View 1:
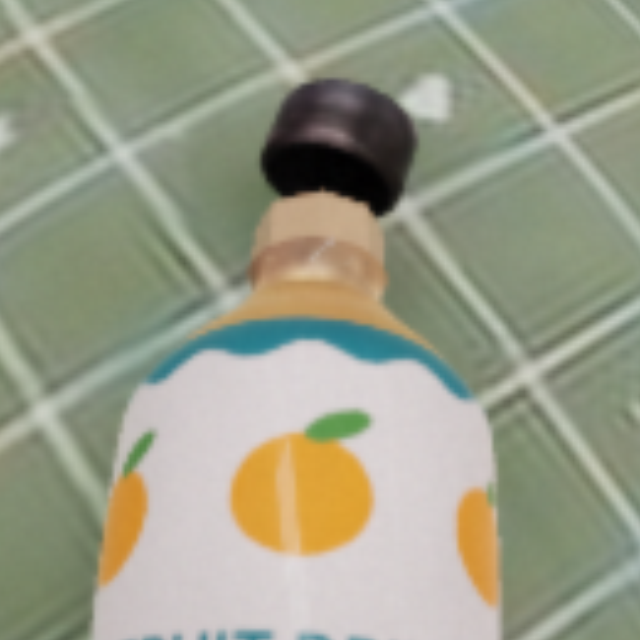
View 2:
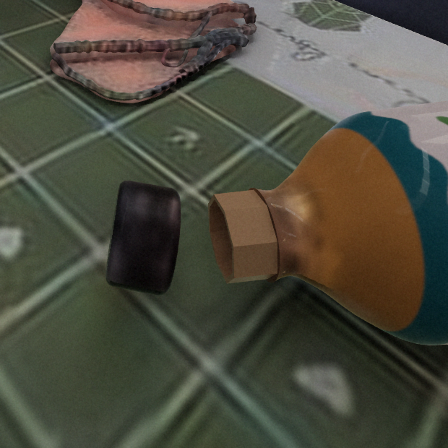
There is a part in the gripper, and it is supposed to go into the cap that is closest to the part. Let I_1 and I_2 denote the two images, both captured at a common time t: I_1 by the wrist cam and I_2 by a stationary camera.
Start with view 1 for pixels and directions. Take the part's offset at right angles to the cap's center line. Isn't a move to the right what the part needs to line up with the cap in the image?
No
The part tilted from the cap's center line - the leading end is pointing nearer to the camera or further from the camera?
further
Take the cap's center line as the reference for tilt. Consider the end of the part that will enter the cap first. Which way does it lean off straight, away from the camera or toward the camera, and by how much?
Away from the camera, 11°
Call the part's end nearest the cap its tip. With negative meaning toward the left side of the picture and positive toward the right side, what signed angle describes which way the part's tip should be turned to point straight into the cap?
+12°
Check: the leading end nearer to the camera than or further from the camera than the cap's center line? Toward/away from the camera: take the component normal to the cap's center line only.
nearer
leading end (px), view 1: (319, 232)
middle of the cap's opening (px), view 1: (328, 184)
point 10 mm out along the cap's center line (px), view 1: (314, 223)
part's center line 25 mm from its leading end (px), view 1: (312, 337)
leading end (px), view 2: (219, 238)
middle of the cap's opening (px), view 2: (171, 240)
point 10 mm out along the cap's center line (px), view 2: (206, 247)
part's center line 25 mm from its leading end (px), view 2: (306, 229)
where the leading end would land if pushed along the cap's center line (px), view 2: (173, 229)
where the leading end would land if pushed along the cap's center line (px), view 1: (338, 179)
